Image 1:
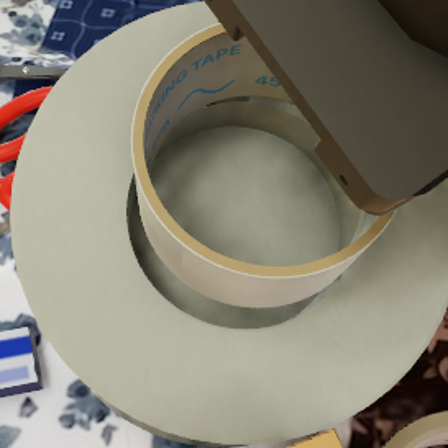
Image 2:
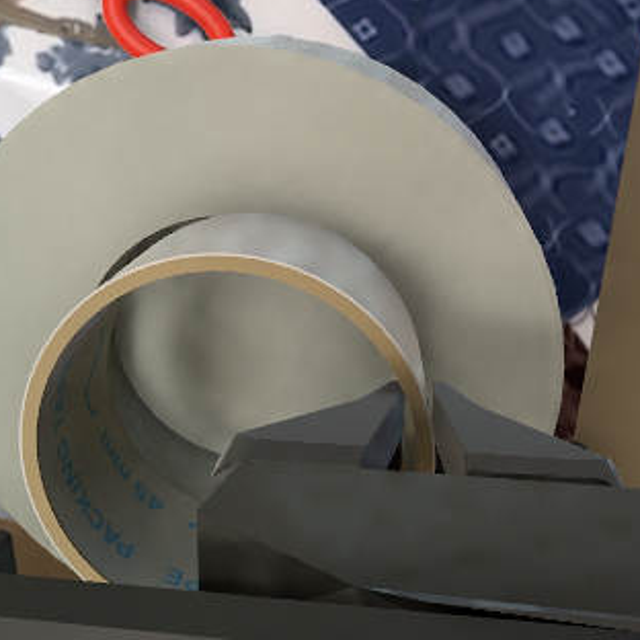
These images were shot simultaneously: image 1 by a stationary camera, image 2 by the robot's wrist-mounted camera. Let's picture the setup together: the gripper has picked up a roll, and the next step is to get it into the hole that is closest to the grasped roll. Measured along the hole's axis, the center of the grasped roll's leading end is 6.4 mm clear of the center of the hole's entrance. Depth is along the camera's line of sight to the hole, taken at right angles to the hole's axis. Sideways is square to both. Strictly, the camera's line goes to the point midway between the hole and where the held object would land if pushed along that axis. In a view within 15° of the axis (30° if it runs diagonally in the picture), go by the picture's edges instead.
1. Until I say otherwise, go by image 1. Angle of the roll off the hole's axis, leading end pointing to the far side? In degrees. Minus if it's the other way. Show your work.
Leading end at (255, 194)
30 mm back along its center line: (266, 161)
If it were straight, that would be at (269, 169)
The difference has a component of 6.2 px to the far side
At about 3.04 px/mm, that's 6.2 / 3.04 = 2.0 mm
Its rear end leans asin(2.0 / 30) = 4° that way, so its leading end points to the near side
Answer: -4

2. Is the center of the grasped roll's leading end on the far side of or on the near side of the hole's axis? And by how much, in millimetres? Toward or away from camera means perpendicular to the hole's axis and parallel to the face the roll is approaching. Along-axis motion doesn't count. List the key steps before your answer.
Image 1: leading end at (255, 194), hole at (244, 213)
Image 2: leading end at (256, 375), hole at (237, 372)
Let g be the gap along the axis, d the offset away from image 1's camera, and s the offset to the right in image 1
s ≈ 0.3 mm
In image 1 it looks 8.0 mm out along the axis: 0.26 g + 0.97 d = 8.0
In image 2 it looks -1.1 mm out along the axis: 0.47 g - 0.66 d + 0.58 s = -1.1
Solving: g = 6.4 mm, d = 6.5 mm
Answer: Far side, 6.5 mm

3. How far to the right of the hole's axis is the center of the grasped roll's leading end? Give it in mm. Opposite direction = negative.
+0.3

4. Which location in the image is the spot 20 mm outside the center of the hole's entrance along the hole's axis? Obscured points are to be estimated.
(251, 199)

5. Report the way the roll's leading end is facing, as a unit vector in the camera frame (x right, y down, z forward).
[-0.08, 0.21, 0.97]

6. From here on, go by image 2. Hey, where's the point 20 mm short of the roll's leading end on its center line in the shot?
(243, 407)

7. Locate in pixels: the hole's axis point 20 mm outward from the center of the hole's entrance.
(221, 409)

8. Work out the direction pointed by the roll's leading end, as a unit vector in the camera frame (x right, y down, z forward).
[0.06, -0.21, 0.98]

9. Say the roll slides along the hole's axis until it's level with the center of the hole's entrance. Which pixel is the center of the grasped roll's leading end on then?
(260, 364)

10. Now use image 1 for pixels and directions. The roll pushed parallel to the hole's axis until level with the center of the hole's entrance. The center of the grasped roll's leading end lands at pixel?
(253, 198)

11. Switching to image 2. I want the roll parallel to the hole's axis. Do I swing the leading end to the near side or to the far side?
Near side
